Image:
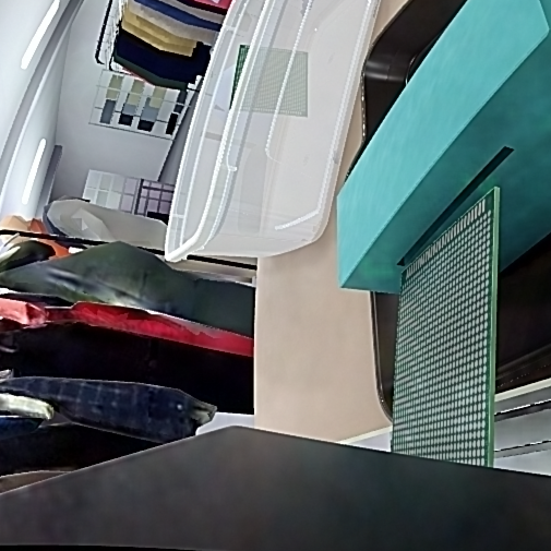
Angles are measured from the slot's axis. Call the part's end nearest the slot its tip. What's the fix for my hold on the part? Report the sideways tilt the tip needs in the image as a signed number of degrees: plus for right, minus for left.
-9°
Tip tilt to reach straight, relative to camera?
4° away from the camera.
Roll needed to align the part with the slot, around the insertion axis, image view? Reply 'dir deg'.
cw 4
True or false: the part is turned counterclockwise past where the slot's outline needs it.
True
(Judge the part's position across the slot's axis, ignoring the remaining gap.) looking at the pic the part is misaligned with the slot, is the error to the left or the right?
to the left
